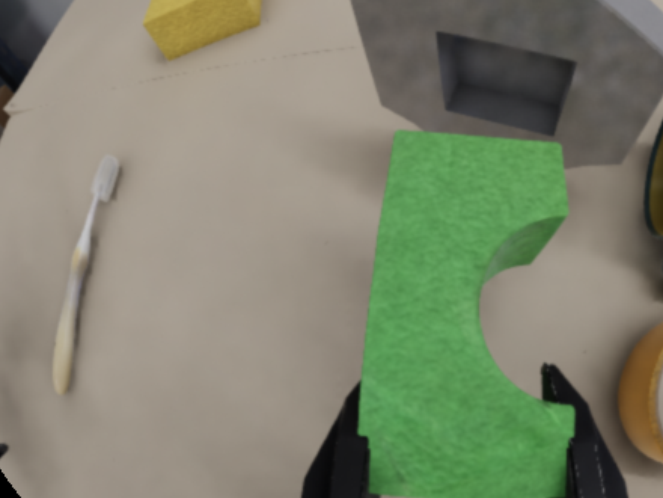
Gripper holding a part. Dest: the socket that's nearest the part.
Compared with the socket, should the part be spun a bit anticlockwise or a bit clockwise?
anticlockwise
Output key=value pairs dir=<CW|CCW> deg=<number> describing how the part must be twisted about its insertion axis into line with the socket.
dir=CCW deg=4
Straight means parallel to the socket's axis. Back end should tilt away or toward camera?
away
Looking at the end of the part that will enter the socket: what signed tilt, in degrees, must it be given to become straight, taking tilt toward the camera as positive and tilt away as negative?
5°
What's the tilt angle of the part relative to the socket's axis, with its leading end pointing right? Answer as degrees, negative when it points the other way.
-13
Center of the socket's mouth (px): (501, 88)
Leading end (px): (472, 175)
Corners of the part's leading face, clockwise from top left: (395, 127), (561, 142), (529, 208), (405, 199)
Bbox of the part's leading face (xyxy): [395, 127, 561, 208]
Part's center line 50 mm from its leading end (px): (466, 320)
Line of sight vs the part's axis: 61°
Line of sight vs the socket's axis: 52°
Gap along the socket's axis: 39.4 mm
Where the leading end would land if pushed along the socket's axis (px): (501, 89)
